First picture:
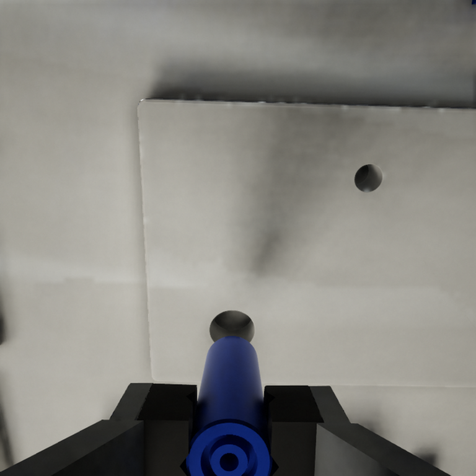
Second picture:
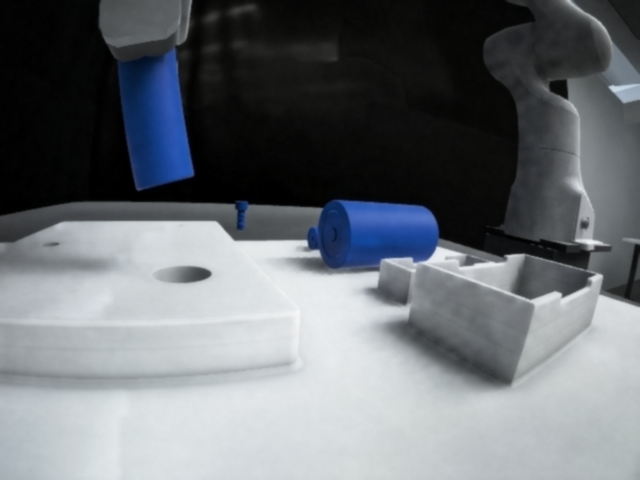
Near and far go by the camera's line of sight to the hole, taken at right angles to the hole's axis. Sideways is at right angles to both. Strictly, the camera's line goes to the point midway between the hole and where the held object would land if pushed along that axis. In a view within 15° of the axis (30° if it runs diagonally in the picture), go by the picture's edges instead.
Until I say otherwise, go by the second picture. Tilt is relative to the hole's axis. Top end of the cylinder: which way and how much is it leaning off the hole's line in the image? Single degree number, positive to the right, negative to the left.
-14.9°
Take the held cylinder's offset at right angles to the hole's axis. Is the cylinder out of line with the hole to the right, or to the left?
left
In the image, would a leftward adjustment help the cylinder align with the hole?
No
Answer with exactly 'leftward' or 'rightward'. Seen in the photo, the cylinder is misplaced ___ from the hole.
leftward
